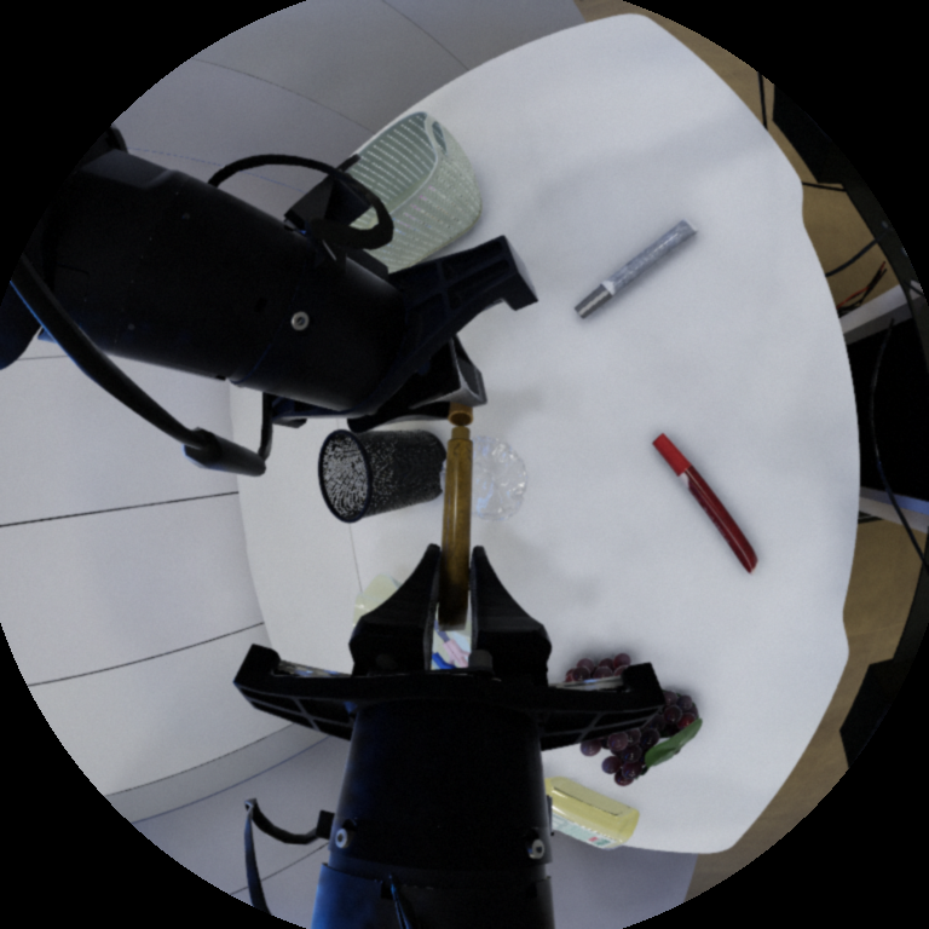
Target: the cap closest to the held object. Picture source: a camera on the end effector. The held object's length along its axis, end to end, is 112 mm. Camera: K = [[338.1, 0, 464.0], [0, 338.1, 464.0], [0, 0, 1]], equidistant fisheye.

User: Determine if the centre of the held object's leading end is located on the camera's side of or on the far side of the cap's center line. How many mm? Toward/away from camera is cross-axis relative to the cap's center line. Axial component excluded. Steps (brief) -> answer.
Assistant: Leading end at [461, 422], cap at [460, 419]
Gap along the axis ≈ 2.5 mm
Pushed straight in, it lands at [461, 418]
Its miss has a component of 0.4 px towards the camera
Scale that way ≈ 1.07 px/mm
Offset = 0.4 / 1.07 = 0.4 mm
So: 0.4 mm to the camera's side
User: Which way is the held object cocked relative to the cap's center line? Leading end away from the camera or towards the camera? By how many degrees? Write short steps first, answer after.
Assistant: Leading end at [461, 422]
50 mm back along its center line: [457, 508]
If it were straight, that would be at [457, 504]
The difference has a component of 5.0 px away from the camera
At about 0.77 px/mm, that's 5.0 / 0.77 = 6.5 mm
Its rear end leans asin(6.5 / 50) = 7° that way, so its leading end points towards the camera
So: 7° towards
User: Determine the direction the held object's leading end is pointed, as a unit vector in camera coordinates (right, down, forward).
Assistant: [0.04, -0.92, 0.38]
